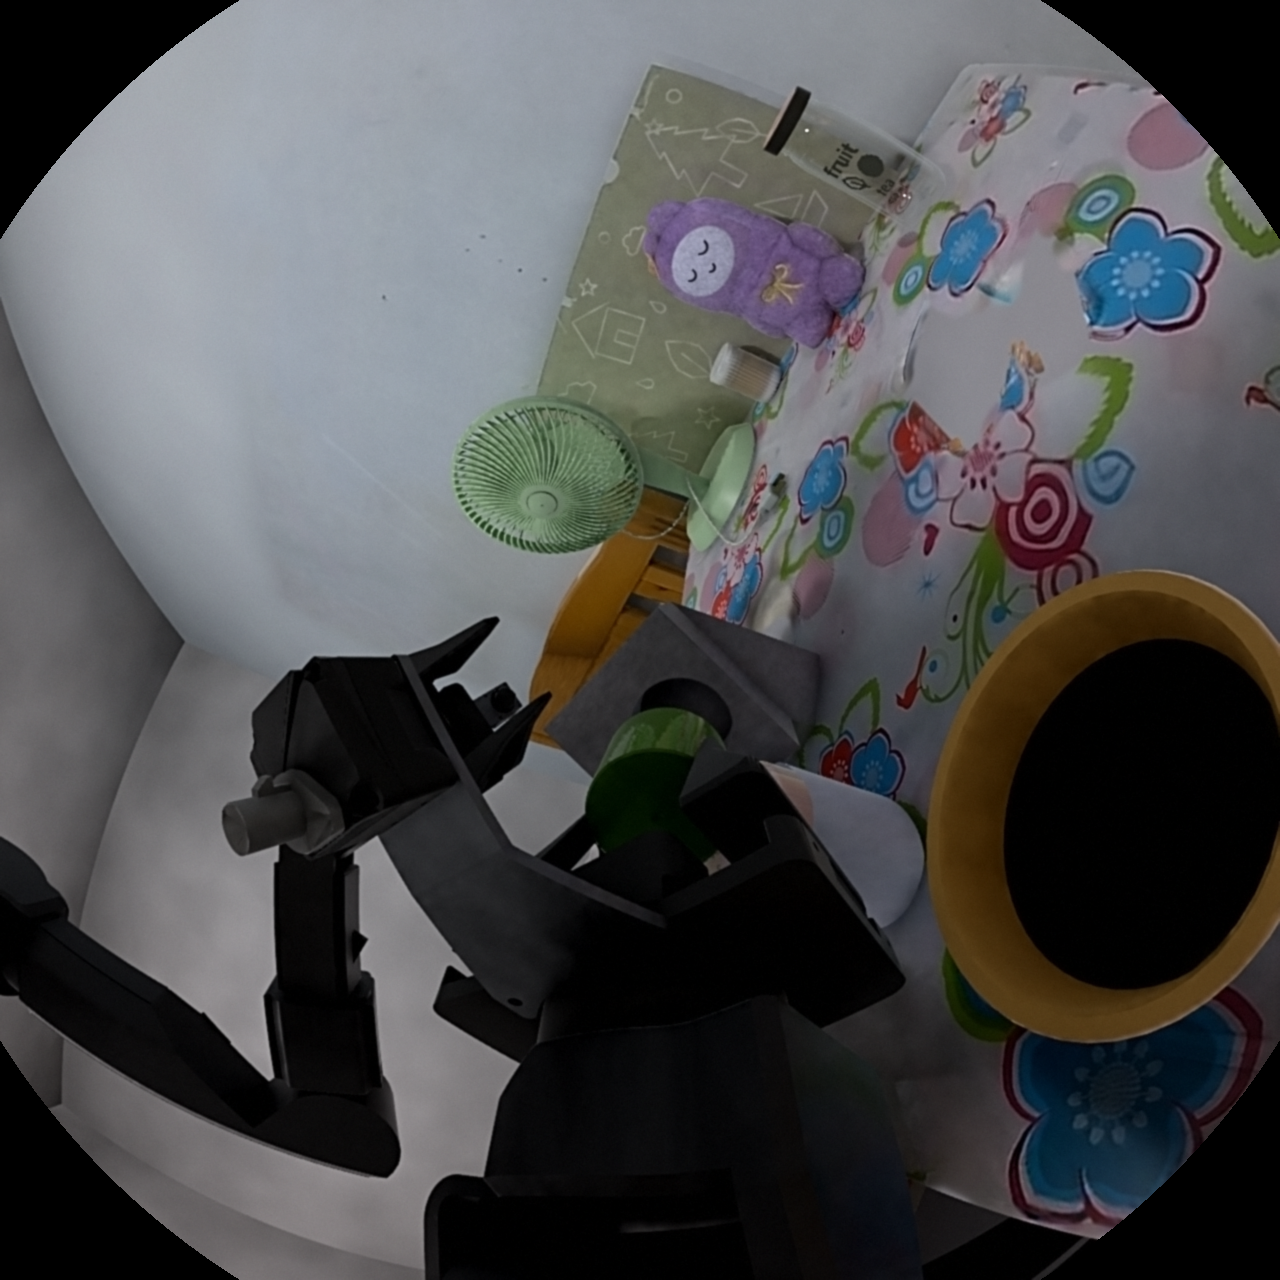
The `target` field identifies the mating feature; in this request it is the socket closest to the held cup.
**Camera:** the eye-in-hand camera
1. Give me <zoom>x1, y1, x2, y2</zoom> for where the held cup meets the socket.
<zoom>580, 620, 840, 880</zoom>
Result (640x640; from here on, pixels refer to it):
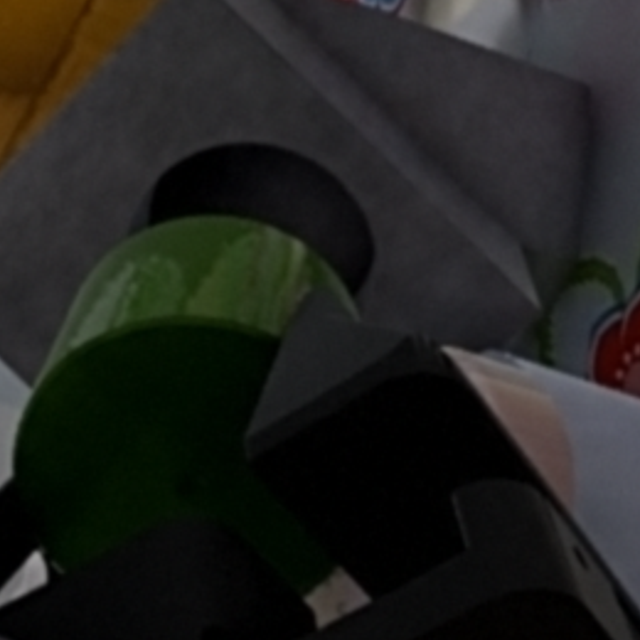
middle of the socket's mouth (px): (248, 266)
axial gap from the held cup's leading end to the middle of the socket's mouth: 47 mm
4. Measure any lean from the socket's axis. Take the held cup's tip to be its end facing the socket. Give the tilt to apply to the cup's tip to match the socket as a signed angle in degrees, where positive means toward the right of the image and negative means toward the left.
+4°
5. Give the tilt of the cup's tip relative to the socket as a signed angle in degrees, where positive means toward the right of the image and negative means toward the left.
-4°
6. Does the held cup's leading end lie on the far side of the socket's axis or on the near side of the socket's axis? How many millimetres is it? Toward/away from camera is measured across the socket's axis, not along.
far side, 2 mm
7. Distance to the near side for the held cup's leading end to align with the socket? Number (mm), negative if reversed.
2
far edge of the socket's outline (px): (207, 374)
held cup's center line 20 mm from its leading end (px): (204, 408)
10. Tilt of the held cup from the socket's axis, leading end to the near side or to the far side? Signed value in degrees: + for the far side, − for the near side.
-1
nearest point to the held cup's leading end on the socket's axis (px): (218, 346)
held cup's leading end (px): (213, 358)
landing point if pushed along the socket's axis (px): (245, 276)
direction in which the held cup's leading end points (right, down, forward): [0.12, -0.17, 0.98]
